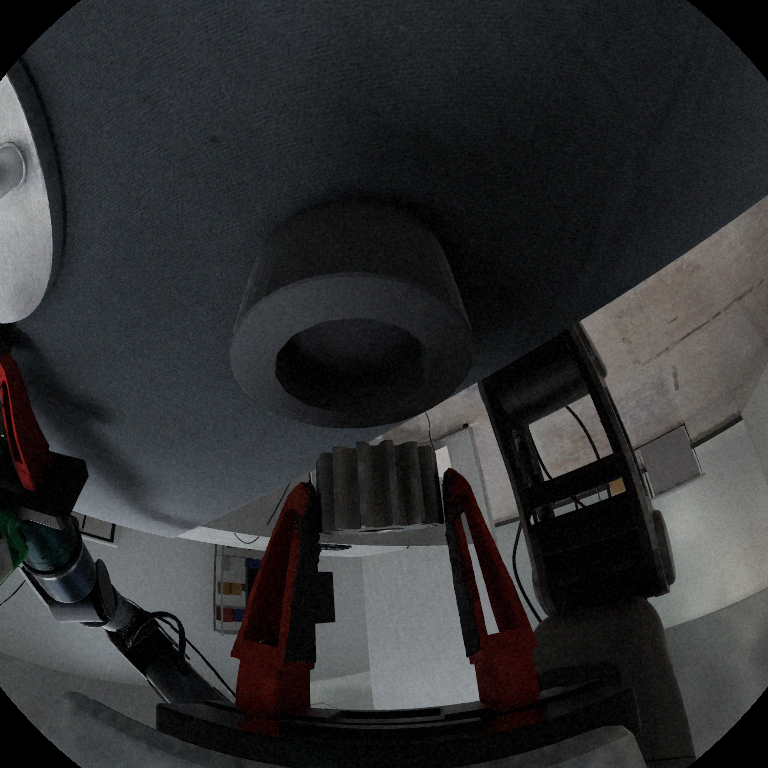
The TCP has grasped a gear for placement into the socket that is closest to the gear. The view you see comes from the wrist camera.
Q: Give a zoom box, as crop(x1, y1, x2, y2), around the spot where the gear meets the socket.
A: crop(190, 280, 500, 590)
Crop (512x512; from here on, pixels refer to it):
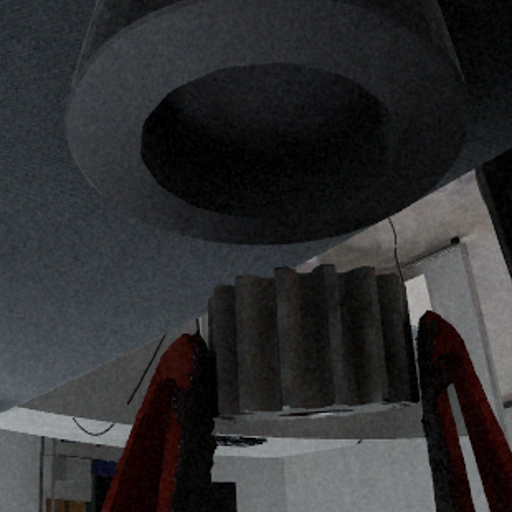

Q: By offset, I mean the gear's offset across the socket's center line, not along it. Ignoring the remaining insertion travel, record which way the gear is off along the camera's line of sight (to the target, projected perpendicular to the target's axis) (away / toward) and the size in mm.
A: Away, 36.3 mm

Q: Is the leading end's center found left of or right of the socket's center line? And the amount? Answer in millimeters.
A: 5.7 mm right

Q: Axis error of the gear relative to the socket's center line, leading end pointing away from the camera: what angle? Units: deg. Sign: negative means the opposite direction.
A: -6
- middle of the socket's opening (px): [268, 155]
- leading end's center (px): [307, 295]
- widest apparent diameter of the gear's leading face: 198 px
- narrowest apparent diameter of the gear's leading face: 53 px
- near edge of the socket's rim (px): [260, 62]
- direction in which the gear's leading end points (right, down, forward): [-0.08, -0.88, 0.47]
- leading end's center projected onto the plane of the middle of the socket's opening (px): [303, 248]
